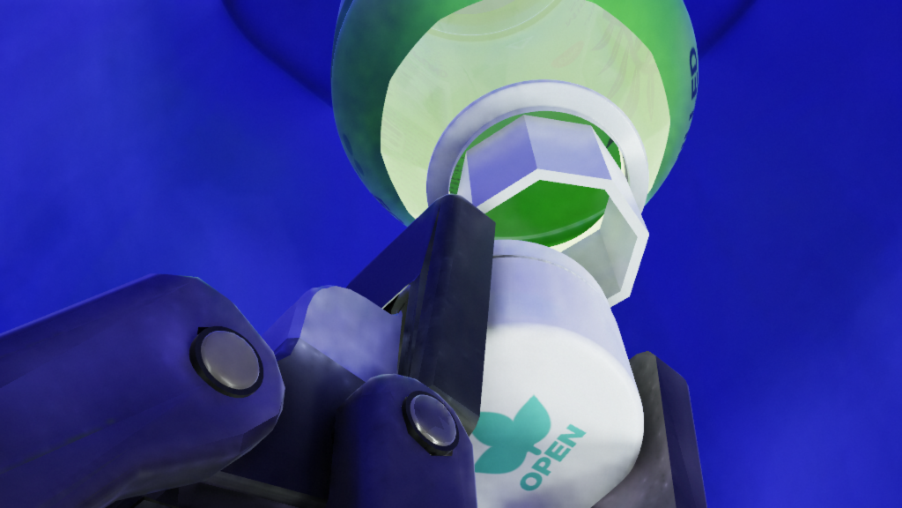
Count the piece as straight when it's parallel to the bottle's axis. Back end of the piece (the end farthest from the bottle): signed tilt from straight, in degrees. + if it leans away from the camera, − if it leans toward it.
-3°
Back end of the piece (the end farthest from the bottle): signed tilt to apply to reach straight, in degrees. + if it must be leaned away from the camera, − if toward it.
3°
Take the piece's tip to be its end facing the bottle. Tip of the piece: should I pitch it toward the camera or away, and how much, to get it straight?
Toward, 3°
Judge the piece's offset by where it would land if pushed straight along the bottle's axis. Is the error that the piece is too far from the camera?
Yes
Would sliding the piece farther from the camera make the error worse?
Yes
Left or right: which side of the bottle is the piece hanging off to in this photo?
left
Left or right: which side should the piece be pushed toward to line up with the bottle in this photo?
right
